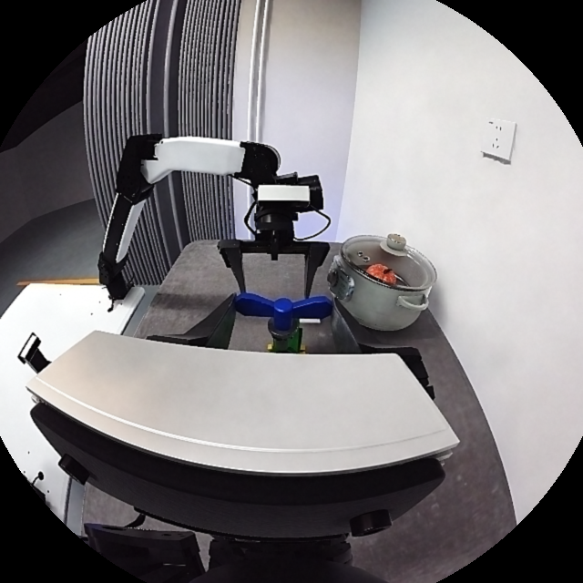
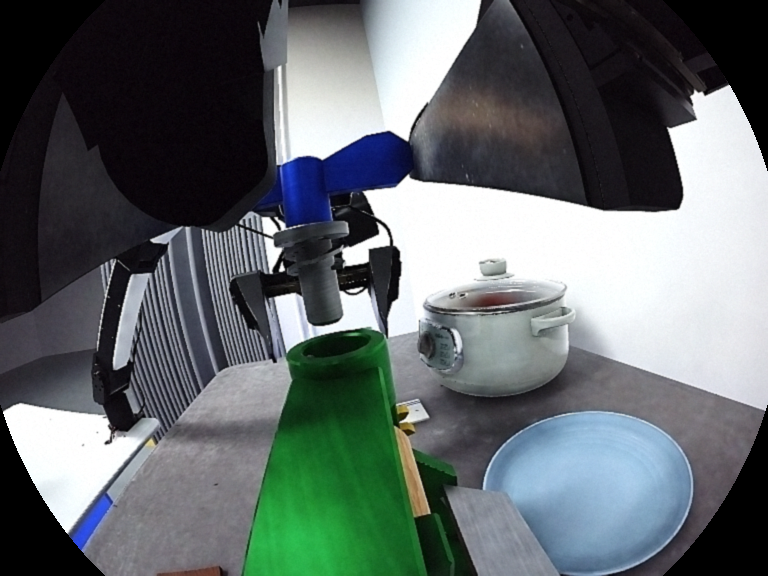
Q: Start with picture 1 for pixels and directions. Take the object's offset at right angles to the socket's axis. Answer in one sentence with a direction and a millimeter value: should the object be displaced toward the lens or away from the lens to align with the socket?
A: It should be displaced 10.4 mm toward the lens.
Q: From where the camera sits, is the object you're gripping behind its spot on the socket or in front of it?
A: Behind
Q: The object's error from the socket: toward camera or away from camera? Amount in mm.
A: Away from camera, 10.4 mm.
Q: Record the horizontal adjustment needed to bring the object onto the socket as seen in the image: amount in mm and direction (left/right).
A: 2.3 mm right
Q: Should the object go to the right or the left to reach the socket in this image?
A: The right
